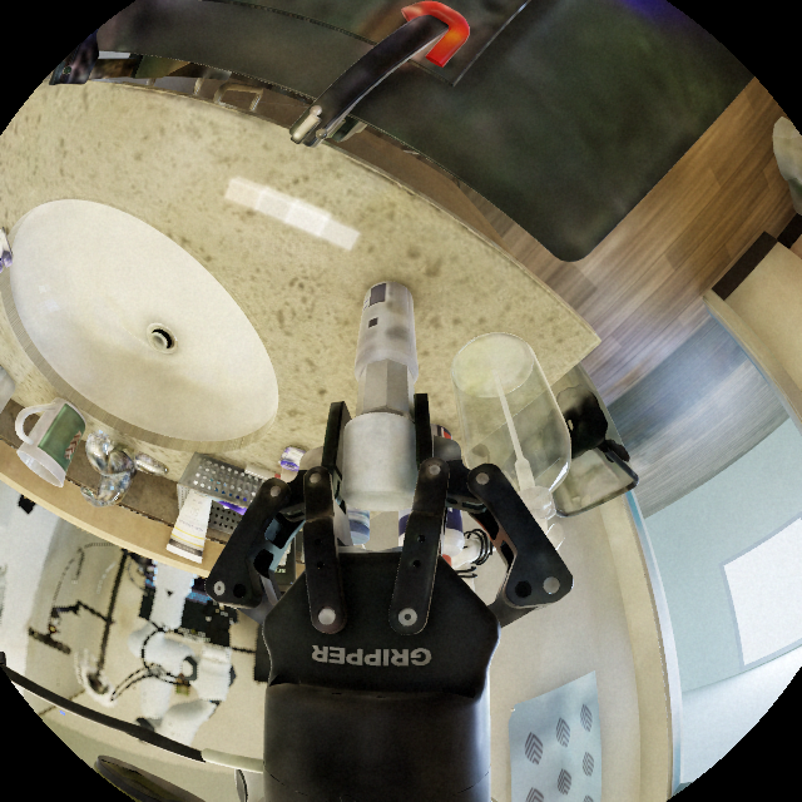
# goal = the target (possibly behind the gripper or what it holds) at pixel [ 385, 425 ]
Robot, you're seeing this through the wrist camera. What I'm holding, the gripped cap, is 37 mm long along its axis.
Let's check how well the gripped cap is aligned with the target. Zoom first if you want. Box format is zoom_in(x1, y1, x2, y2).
zoom_in(290, 360, 450, 520)
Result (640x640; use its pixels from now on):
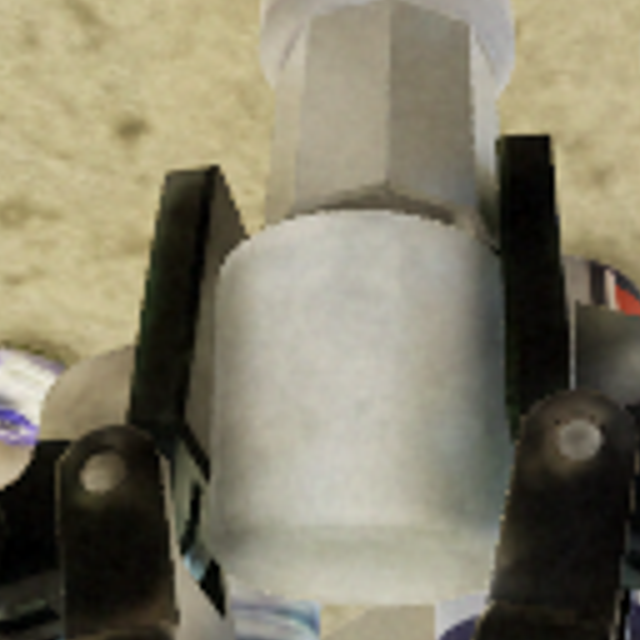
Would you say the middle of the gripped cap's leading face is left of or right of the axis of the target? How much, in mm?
2 mm left
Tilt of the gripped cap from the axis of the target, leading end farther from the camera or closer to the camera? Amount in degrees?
8 degrees closer
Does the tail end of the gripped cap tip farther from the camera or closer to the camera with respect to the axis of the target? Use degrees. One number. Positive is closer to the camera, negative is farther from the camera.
-8
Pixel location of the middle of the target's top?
x=382, y=262
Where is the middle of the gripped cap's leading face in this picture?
x=365, y=280
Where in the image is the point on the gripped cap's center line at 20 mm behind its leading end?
x=363, y=432
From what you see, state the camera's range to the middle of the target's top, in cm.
16.2 cm
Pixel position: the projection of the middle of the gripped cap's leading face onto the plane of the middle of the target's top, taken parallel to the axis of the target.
x=365, y=261
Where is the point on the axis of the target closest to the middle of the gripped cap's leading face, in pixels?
x=382, y=281
